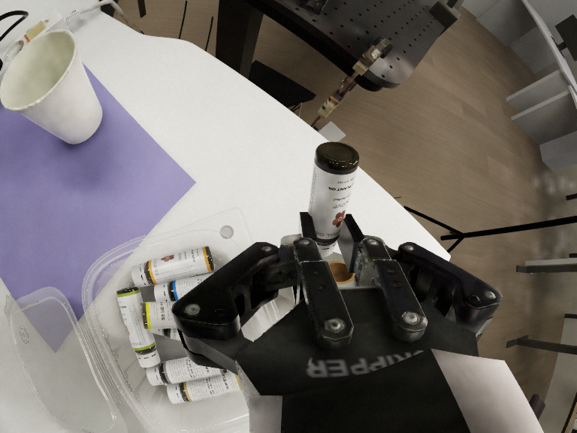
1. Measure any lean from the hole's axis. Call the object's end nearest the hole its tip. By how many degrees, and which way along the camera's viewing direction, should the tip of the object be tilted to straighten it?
18.2° toward the camera
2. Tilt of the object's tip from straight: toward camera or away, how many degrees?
Away, 18.2°
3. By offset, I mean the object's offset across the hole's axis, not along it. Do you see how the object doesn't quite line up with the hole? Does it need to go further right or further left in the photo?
It needs to go further right.
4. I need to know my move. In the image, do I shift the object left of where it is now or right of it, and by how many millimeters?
Right of it, 14.8 mm
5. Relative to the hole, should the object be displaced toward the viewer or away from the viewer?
Away from the viewer
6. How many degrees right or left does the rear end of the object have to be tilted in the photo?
6.9° left.
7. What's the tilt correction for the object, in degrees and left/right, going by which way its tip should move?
6.9° right
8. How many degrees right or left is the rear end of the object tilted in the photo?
6.9° right.
